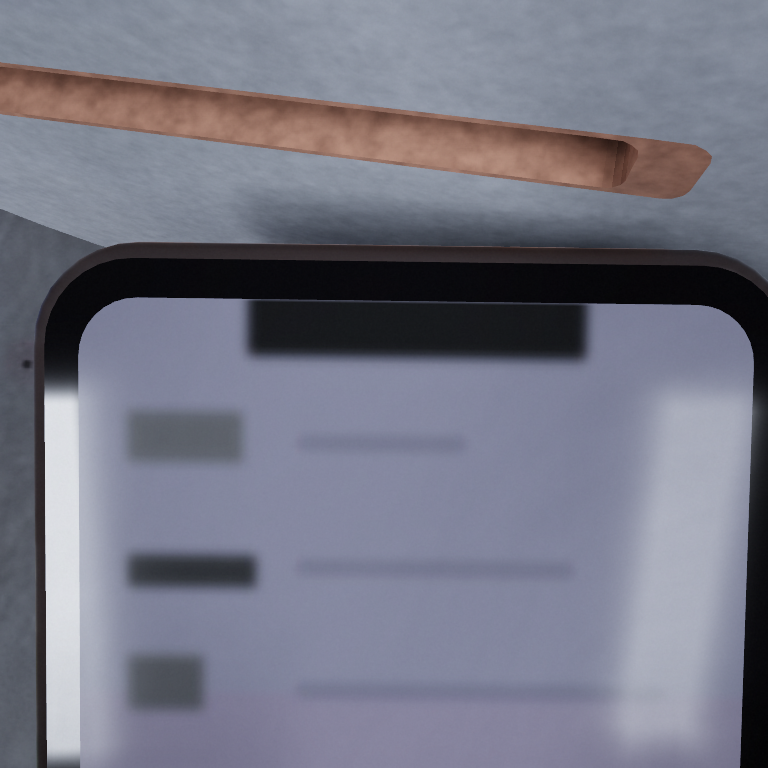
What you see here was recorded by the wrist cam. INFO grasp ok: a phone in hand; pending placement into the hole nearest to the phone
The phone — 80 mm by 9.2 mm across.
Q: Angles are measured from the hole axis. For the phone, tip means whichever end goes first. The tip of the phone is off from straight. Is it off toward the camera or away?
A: toward
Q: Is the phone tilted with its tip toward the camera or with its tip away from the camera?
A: It's tilted 9.9° with its tip toward the camera.
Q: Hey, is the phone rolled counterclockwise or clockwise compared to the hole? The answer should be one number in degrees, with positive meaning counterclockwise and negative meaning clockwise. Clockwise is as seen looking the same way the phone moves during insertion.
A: -7.0
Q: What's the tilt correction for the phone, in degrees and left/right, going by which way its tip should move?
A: 11.2° right
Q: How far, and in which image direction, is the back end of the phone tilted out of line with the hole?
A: 11.2° to the right
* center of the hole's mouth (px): (250, 121)
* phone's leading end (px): (416, 248)
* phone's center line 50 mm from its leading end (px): (409, 702)
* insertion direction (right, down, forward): [0.18, -0.97, 0.15]
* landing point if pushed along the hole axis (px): (432, 162)
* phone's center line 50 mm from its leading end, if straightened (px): (326, 732)
